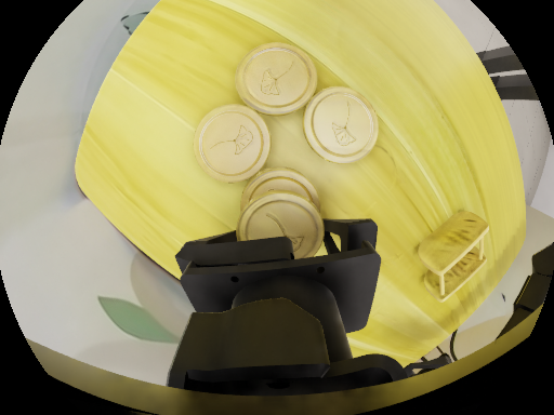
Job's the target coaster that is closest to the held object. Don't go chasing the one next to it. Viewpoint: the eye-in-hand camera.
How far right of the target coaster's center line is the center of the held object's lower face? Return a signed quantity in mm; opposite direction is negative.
0
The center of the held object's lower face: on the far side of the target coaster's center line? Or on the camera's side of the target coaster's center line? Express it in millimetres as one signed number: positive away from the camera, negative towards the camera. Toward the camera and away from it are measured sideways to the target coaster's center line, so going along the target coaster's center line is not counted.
15
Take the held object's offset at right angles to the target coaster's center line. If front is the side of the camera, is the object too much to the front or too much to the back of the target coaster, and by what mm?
Too much to the back, 15 mm.
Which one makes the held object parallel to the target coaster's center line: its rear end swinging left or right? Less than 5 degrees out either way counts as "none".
none
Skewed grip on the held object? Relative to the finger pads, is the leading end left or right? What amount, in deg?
0 degrees
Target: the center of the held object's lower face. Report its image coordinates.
[280, 230]
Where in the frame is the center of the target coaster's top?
[280, 209]
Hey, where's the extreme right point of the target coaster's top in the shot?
[321, 209]
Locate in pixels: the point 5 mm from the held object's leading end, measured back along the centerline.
[280, 233]
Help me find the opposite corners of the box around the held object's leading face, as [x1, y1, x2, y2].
[237, 189, 322, 265]
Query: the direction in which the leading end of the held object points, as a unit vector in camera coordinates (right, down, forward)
[0.00, -0.34, 0.94]
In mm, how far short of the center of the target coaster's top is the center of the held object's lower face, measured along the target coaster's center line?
Can't tell exactly from this far: probably 7 to 27 mm. A closer look would help.
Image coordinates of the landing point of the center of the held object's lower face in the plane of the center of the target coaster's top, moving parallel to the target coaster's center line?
[280, 224]
